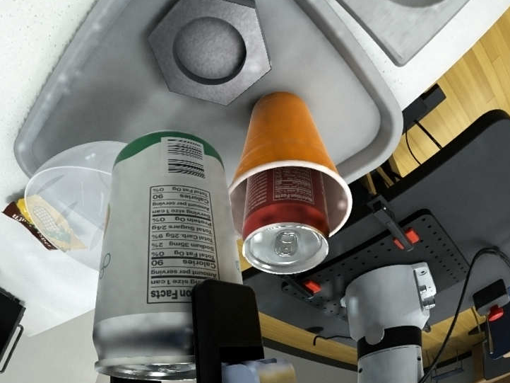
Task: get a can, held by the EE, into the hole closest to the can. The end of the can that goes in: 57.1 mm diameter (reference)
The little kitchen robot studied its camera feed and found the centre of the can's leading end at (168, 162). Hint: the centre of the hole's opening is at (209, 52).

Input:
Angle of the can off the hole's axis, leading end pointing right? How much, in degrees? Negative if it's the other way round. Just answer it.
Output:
-14
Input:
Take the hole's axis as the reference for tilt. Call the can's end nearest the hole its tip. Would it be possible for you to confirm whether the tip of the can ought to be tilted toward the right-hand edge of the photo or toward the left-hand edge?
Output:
It ought to be tilted toward the right-hand edge.
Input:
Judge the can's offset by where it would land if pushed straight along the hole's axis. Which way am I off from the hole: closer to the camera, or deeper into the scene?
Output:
Deeper into the scene.
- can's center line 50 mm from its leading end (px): (169, 245)
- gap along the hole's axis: 113.8 mm
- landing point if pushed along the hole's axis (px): (200, 70)
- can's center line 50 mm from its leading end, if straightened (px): (141, 239)
